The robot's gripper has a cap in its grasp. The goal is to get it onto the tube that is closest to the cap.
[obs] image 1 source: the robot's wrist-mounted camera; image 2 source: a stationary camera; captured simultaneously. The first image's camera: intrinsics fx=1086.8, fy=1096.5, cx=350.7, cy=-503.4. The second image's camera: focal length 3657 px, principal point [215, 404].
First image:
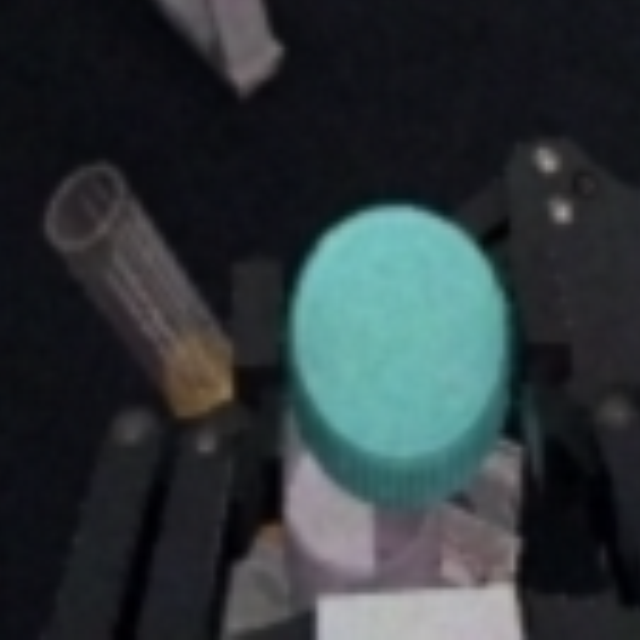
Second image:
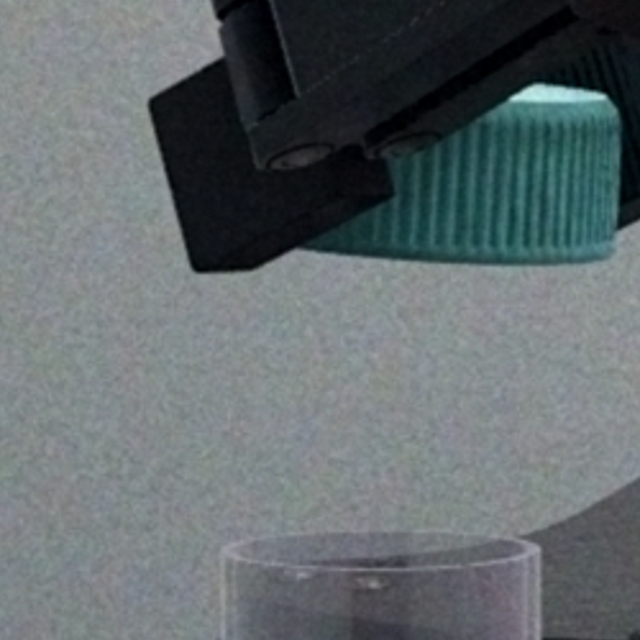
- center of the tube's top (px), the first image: [358, 462]
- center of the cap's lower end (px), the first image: [397, 363]
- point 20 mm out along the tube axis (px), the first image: [356, 396]
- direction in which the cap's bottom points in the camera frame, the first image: [0.01, 0.85, 0.53]
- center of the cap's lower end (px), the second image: [421, 242]
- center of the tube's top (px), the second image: [380, 547]
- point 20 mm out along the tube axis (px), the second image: [378, 319]
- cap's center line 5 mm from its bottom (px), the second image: [425, 185]
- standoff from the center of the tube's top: 27 mm
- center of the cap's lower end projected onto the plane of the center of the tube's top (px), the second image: [422, 540]
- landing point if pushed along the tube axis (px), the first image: [397, 451]
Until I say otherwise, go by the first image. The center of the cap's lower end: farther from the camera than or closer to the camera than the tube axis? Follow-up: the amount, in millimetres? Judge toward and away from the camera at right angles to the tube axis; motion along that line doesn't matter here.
farther, 1 mm
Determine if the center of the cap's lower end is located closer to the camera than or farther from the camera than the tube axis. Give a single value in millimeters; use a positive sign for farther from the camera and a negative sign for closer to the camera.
1
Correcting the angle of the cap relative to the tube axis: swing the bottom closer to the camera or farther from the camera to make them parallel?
closer
